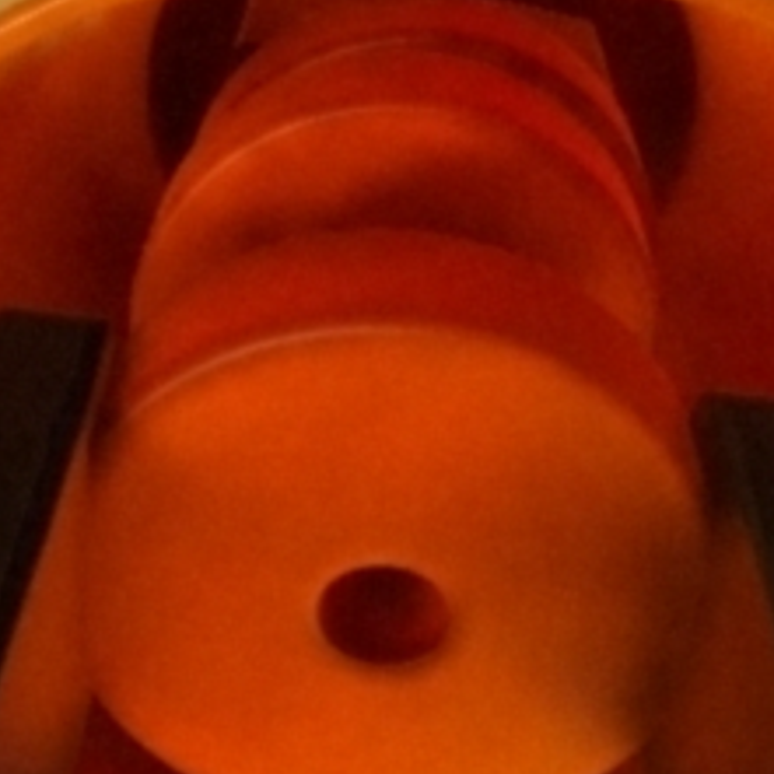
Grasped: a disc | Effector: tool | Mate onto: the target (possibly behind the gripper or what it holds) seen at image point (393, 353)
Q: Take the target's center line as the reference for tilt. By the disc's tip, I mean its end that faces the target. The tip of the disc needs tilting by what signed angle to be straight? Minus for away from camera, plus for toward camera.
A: -1.7°
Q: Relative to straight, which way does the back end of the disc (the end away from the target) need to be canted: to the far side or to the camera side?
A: Camera side
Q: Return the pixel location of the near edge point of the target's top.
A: (405, 99)
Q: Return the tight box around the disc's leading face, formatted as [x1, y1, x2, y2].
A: [79, 224, 697, 720]
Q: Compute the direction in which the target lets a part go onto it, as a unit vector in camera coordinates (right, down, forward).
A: [-0.03, -0.47, 0.88]
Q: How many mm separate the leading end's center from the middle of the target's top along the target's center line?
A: 17.4 mm
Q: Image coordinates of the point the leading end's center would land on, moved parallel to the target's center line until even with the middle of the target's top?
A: (393, 352)
